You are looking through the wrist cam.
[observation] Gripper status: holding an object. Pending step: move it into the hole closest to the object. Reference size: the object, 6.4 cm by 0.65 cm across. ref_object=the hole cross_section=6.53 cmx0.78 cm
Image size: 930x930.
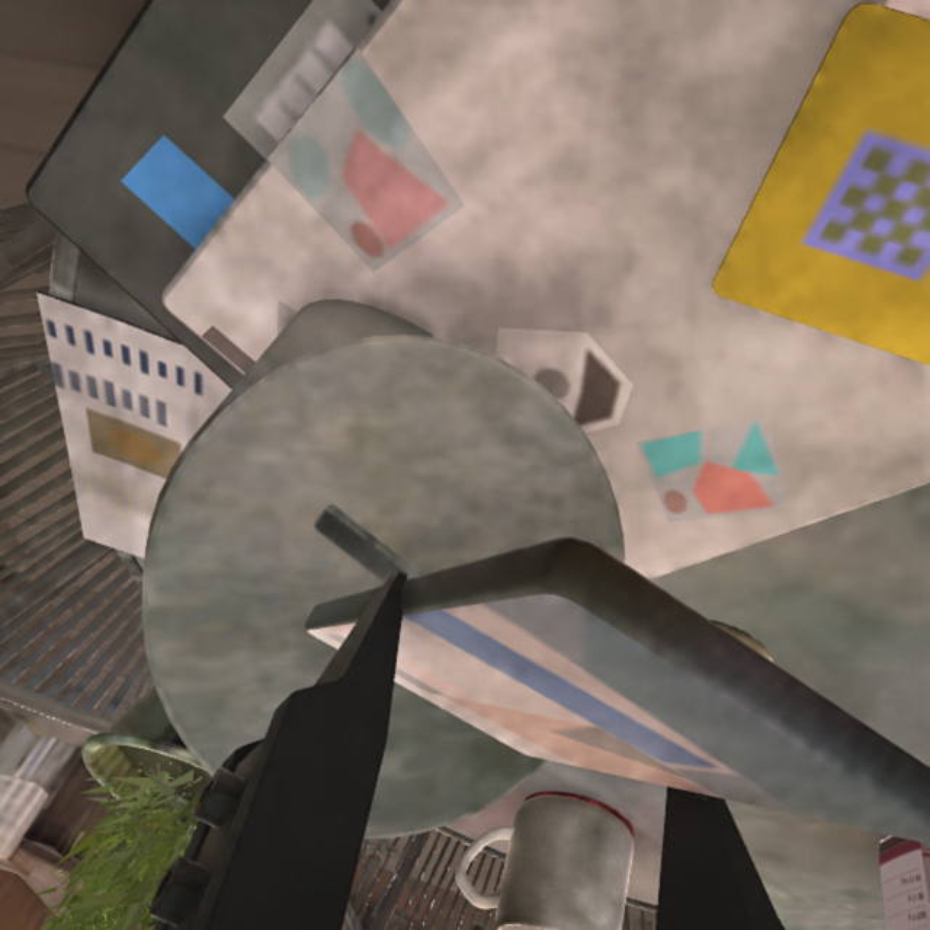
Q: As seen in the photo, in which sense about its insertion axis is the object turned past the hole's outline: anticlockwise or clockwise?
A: anticlockwise
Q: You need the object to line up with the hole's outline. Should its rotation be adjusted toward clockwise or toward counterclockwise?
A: It should be adjusted toward clockwise.
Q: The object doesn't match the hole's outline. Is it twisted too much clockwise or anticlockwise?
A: anticlockwise
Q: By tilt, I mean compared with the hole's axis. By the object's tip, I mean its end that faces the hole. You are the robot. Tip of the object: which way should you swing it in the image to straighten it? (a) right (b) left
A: a
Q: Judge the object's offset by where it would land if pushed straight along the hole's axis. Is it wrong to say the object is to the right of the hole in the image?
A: Yes
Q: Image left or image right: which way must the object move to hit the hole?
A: Image right
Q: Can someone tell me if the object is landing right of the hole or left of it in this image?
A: It's landing left of it.
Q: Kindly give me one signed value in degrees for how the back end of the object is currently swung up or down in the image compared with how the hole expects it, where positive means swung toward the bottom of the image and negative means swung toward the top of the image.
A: -14°
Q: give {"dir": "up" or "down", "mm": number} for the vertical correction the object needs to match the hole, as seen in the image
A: {"dir": "up", "mm": 17}
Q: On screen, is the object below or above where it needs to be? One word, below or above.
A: below
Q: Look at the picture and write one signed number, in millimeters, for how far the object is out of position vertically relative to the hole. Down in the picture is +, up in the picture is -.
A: +17 mm
